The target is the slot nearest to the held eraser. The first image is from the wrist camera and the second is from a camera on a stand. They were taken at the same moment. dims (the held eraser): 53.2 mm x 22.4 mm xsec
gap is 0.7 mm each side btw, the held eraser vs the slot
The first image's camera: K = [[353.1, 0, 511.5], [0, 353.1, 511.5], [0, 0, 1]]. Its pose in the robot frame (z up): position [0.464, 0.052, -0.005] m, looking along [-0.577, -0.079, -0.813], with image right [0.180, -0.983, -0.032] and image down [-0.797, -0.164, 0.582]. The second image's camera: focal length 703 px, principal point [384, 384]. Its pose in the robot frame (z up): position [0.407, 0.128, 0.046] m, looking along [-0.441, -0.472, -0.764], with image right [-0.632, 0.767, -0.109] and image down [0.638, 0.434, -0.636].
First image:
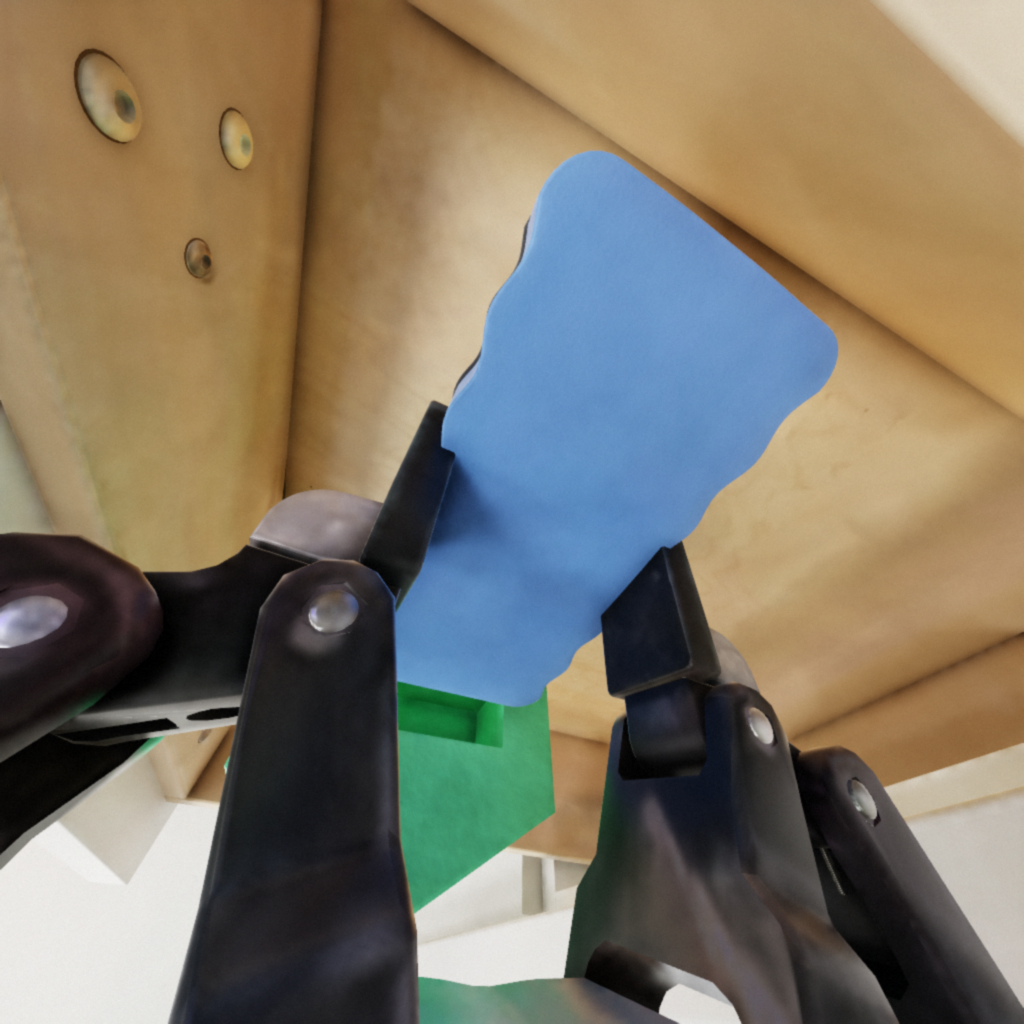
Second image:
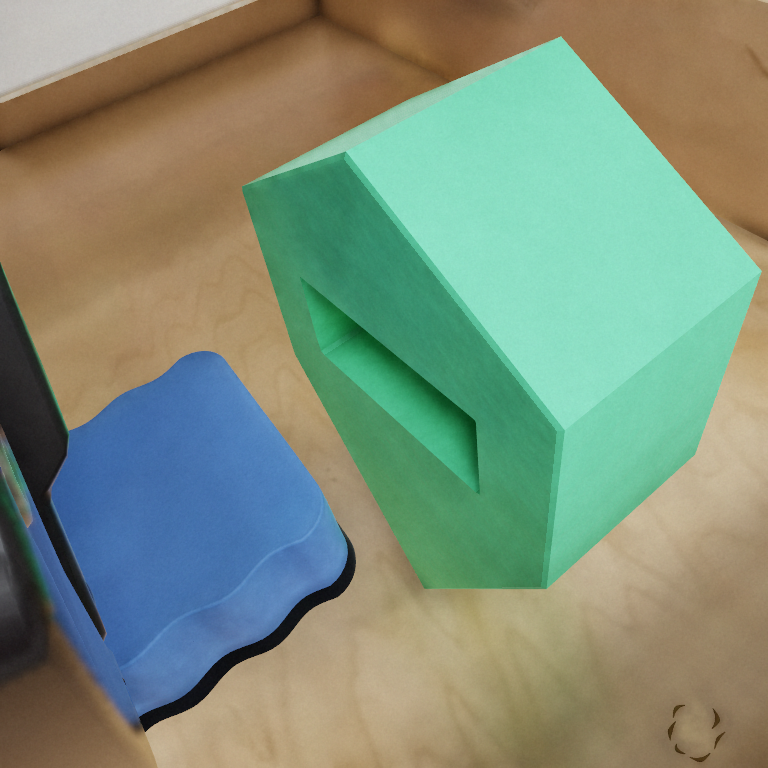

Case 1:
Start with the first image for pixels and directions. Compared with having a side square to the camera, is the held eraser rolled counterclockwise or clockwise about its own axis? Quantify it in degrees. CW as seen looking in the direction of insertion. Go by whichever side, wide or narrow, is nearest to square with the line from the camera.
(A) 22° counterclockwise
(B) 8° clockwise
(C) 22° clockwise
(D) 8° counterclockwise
A
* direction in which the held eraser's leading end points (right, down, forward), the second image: [0.81, -0.55, 0.21]
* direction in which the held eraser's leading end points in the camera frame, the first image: [-0.45, 0.77, 0.44]
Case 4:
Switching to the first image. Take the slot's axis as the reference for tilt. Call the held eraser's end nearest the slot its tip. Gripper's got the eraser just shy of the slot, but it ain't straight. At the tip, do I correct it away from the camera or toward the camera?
Away
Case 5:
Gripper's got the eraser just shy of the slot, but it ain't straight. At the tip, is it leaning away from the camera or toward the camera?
Toward
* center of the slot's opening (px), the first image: [426, 694]
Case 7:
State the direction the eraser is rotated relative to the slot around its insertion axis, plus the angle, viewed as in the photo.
counterclockwise, 2°
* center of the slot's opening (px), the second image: [385, 380]
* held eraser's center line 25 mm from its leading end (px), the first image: [481, 599]
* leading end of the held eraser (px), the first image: [446, 656]
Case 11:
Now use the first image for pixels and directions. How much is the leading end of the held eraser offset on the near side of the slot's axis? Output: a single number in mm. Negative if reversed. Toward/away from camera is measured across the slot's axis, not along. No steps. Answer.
+0.2
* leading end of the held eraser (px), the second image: [288, 447]
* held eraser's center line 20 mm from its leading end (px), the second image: [199, 508]
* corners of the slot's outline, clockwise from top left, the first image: [355, 642], [504, 676], [502, 748], [324, 716]
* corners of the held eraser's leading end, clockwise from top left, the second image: [218, 346], [330, 496], [364, 555], [258, 411]
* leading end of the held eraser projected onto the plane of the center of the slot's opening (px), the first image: [426, 694]
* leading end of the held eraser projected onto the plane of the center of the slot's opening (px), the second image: [385, 380]
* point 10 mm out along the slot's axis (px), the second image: [346, 407]
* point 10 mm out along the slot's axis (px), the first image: [434, 679]
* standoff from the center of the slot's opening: 24.0 mm
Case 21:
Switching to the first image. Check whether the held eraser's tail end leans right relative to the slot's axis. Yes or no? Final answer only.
yes
